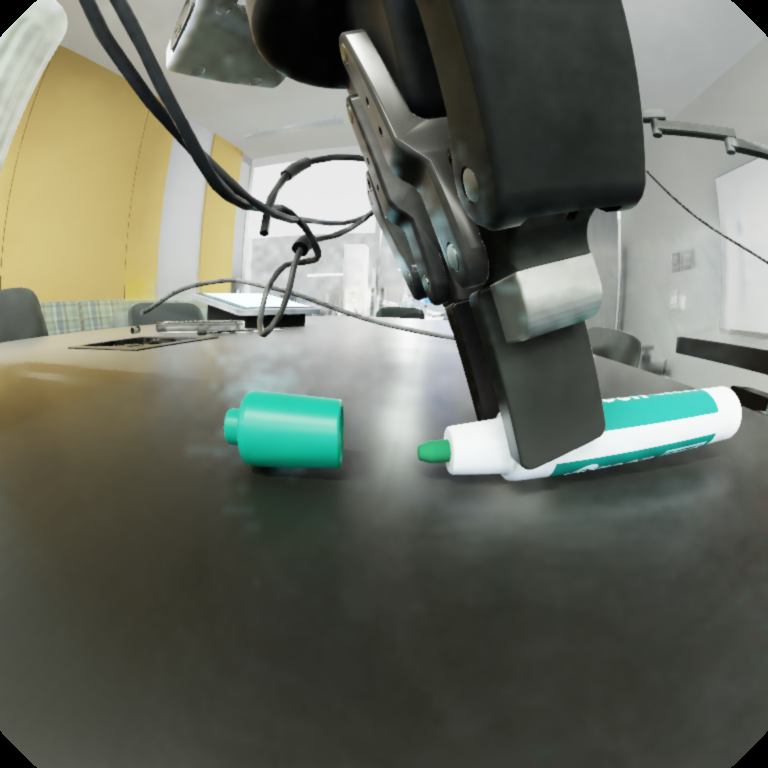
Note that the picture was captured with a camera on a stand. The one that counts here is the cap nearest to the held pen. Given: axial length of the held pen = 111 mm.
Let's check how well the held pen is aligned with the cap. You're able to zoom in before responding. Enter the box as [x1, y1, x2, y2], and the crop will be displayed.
[310, 300, 570, 560]
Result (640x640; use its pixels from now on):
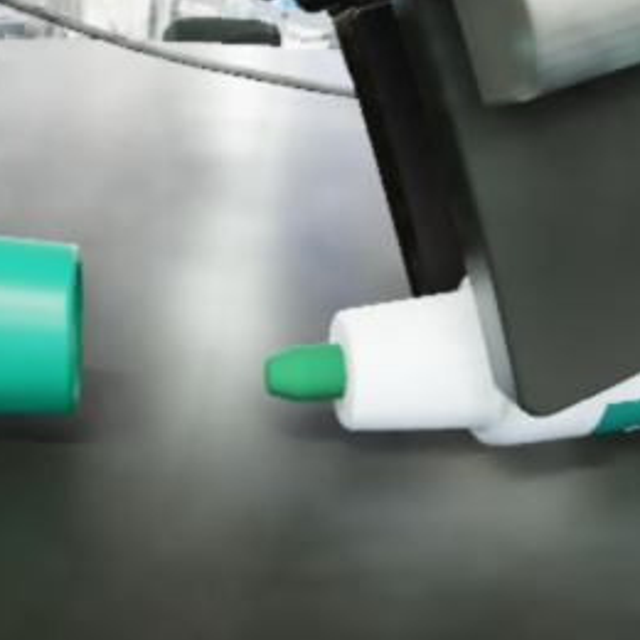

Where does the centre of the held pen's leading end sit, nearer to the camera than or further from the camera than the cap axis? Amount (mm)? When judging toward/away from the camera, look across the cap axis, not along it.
Hard to tell from this view: somewhere between 4.0 mm nearer and 9.0 mm further. A closer look or another angle would help.

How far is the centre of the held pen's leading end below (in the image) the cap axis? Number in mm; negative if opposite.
3.9

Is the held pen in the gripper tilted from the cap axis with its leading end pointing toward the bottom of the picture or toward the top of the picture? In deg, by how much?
5° down

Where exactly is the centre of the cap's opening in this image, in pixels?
(77, 329)

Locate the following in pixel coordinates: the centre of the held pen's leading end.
(265, 376)

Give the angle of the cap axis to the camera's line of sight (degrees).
86

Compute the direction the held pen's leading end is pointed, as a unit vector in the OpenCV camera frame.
[-1.00, 0.05, -0.05]

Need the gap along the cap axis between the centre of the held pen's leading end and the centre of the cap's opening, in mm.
17.4

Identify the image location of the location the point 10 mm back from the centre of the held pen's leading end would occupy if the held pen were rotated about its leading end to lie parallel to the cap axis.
(371, 376)

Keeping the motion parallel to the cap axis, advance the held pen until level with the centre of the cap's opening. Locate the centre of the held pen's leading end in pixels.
(73, 371)
